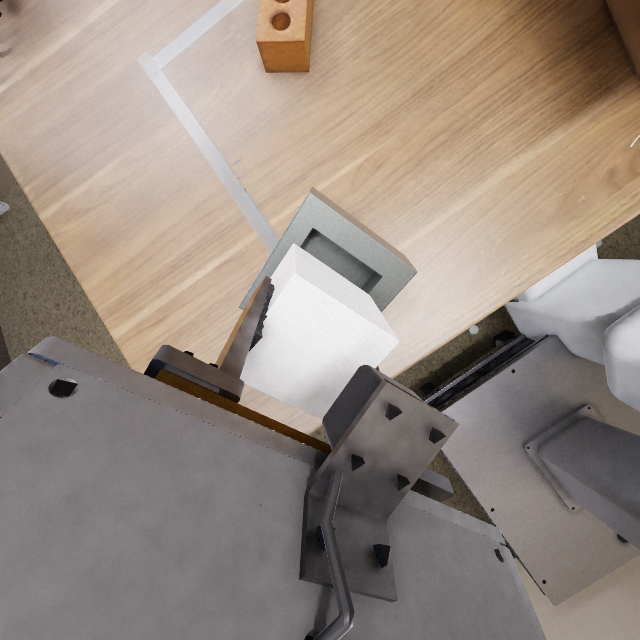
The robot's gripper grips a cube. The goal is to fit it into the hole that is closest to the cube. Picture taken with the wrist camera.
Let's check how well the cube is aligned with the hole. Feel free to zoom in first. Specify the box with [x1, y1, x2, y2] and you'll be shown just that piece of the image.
[110, 160, 370, 420]
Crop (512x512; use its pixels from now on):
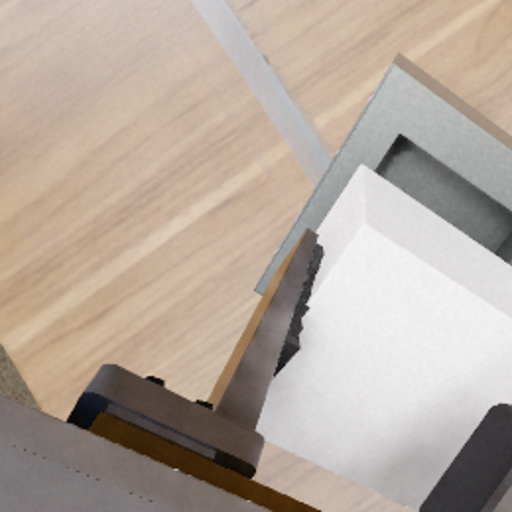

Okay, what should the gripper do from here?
Tilt the cube's tail end 6° left and 3° away from the camera, pivoting on its leading end. Move the cube 12.1 mm right and 3.9 mm toward the camera. Then push it straight in.

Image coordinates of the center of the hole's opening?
(422, 248)

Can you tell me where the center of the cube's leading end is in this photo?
(387, 289)

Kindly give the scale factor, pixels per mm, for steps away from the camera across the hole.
2.3

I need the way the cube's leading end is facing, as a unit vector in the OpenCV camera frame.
[-0.09, -0.44, 0.89]

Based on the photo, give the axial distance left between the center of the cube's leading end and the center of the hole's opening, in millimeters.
31.6 mm

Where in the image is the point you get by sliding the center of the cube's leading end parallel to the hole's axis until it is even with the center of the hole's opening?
(391, 255)

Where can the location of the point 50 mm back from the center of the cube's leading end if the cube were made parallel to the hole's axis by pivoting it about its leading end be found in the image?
(376, 368)

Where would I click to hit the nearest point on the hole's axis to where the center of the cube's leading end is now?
(421, 282)
